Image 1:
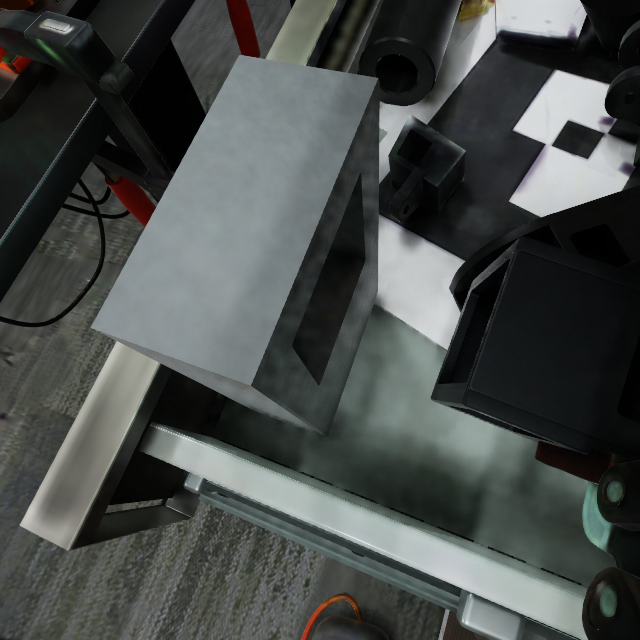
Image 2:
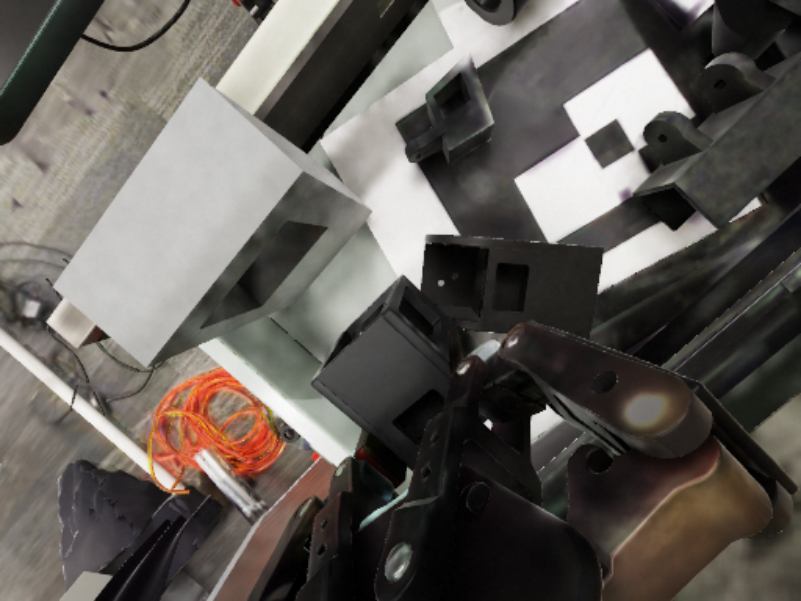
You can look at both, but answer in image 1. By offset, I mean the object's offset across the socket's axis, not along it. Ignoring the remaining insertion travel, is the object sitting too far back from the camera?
Yes.
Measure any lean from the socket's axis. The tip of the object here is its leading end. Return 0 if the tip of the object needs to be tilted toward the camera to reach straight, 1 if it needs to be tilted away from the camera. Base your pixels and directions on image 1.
1
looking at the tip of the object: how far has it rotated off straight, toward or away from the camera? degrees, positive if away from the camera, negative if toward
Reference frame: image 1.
-5°
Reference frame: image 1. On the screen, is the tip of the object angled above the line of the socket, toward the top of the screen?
Yes
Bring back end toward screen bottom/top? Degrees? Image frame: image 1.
Toward screen top, 4°
